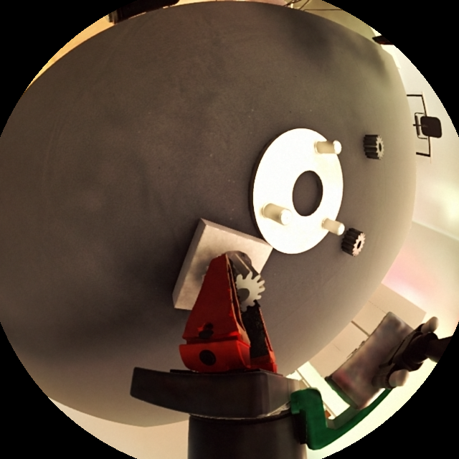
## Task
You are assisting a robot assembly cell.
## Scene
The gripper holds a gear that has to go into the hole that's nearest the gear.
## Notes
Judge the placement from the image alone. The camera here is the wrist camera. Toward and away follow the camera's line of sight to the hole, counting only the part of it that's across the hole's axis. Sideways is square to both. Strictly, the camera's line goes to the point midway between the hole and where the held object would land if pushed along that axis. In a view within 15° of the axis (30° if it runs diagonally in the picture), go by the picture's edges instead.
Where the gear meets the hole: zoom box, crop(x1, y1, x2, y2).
crop(170, 220, 280, 330)
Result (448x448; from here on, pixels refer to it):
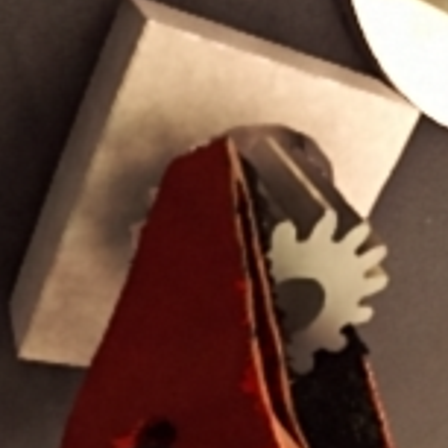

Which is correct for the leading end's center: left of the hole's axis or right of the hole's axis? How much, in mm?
Left, 4.1 mm

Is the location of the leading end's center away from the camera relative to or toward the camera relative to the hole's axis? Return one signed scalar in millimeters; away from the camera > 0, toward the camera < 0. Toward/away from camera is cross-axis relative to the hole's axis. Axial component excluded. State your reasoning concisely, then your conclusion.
Leading end at (230, 227), hole at (245, 214)
Gap along the axis ≈ 7.1 mm
Pushed straight in, it lands at (218, 208)
Its miss has a component of 20.3 px toward the camera
Scale that way ≈ 3.67 px/mm
Offset = 20.3 / 3.67 = 5.5 mm
Final answer: -5.5

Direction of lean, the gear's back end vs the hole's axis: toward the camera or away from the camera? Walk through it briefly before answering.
If it were straight, the gear would be seen about 40° from end-on
It's seen about 44° from end-on
Its back end leans 44 - 40 = 4° away from the camera, so its leading end points toward the camera
Final answer: Away

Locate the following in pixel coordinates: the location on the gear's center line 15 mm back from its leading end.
(260, 274)

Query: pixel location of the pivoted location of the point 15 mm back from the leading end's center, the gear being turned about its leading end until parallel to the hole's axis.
(258, 270)
